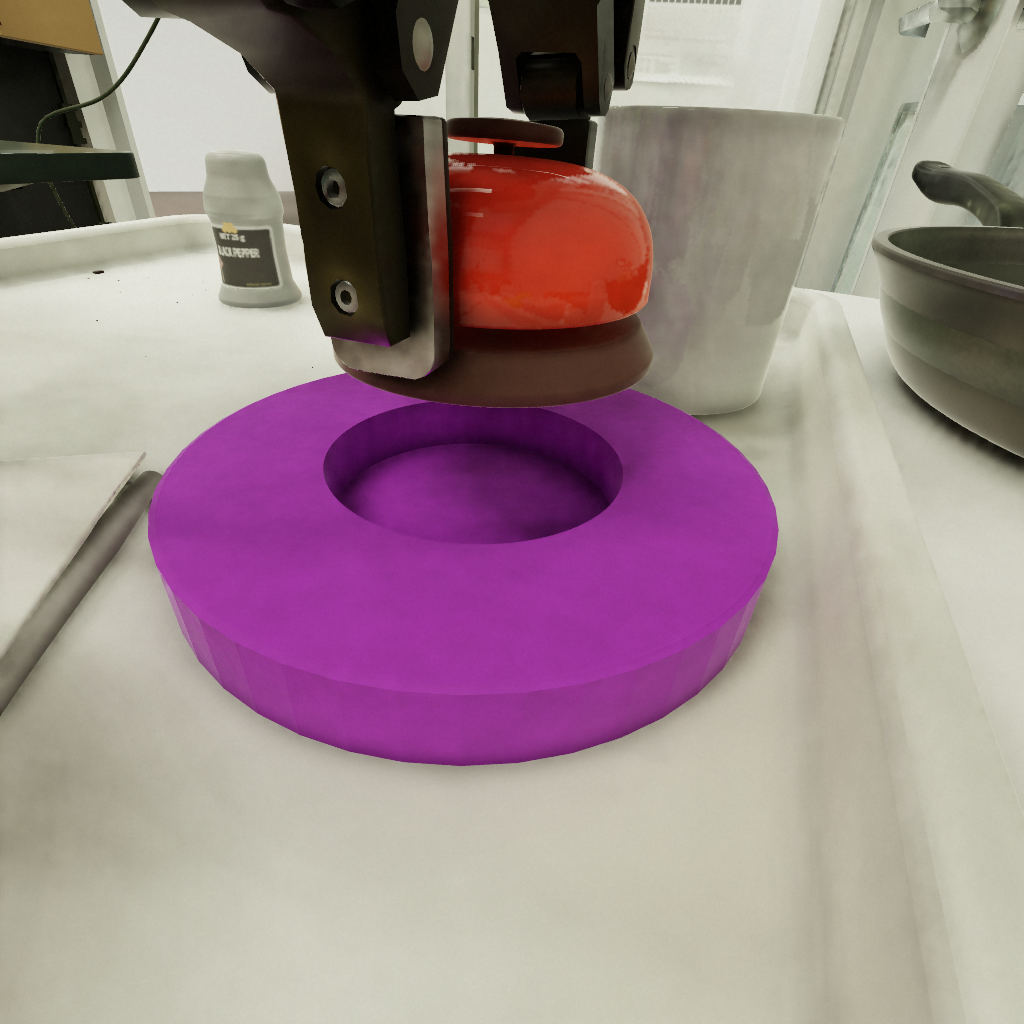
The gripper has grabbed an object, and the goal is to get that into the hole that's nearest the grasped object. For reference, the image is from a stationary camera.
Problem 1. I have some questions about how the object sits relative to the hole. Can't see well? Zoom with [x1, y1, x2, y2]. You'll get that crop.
[200, 0, 830, 630]
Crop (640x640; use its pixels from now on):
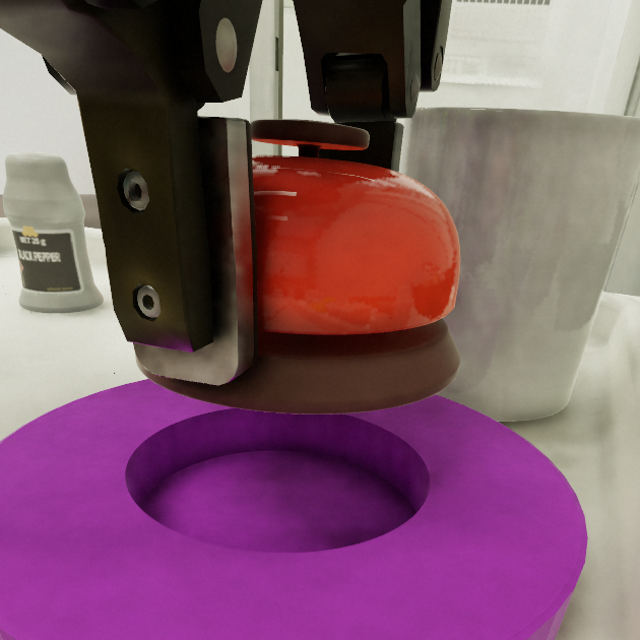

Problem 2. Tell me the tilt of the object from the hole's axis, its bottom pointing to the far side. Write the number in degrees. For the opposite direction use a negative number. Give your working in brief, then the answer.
If it were straight, the object would be seen about 72° from end-on
It's seen about 73° from end-on
Its top leans 73 - 72 = 1° to the far side, so its bottom points to the near side
Answer: -1

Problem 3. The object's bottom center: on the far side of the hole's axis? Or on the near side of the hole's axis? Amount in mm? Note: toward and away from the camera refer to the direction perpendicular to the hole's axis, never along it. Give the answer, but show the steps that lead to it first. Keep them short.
Bottom at (298, 357), hole at (279, 464)
Gap along the axis ≈ 25.1 mm
Pushed straight in, it lands at (295, 455)
Its miss has a component of 9.0 px to the far side
Scale that way ≈ 1.89 px/mm
Offset = 9.0 / 1.89 = 4.8 mm
Answer: Far side, 4.8 mm

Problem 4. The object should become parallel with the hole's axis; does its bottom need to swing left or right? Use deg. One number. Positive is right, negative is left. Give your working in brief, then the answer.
Bottom at (298, 357)
30 mm back along its center line: (301, 209)
If it were straight, that would be at (302, 209)
The difference has a component of 1.3 px left
At about 5.01 px/mm, that's 1.3 / 5.01 = 0.3 mm
Its top leans asin(0.3 / 30) = 1° that way, so its bottom points right
Answer: -1
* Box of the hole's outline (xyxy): [125, 406, 429, 552]
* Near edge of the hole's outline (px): (275, 554)
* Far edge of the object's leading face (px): (297, 318)
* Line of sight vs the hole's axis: 62°
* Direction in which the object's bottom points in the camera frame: [-0.04, 0.84, 0.54]
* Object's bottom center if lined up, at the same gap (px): (281, 364)
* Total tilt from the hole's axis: 1°
